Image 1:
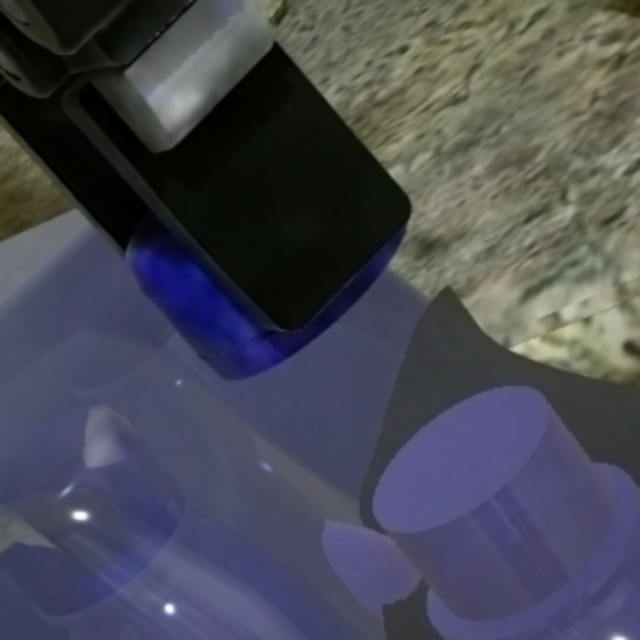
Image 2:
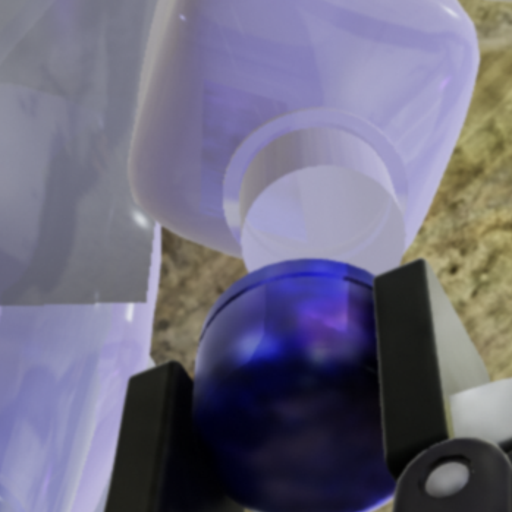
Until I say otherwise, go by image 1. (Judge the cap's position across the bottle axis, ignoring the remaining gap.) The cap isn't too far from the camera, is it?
Yes, it is.
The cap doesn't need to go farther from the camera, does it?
No, it doesn't.
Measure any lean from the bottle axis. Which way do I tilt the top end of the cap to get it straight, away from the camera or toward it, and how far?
Toward the camera, 4.3 degrees
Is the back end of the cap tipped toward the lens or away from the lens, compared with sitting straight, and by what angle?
Away from the lens, 4.3°
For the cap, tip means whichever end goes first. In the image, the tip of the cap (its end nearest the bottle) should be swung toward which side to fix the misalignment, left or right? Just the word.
left
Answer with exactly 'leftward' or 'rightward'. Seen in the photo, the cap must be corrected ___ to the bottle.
rightward
